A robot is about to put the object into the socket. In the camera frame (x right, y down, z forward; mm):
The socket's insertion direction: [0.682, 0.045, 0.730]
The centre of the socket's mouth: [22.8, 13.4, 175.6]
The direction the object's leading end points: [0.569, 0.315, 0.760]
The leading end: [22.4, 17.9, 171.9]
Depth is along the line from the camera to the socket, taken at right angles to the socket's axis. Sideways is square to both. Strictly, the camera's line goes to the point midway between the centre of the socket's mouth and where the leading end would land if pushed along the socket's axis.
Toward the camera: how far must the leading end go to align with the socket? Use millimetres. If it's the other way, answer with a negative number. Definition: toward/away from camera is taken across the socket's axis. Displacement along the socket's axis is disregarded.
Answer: -1.8
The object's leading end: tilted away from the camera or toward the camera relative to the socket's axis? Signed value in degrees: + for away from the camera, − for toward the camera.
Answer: 8
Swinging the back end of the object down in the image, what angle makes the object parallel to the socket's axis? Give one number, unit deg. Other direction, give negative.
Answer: 15
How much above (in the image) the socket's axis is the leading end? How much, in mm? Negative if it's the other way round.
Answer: -4.8
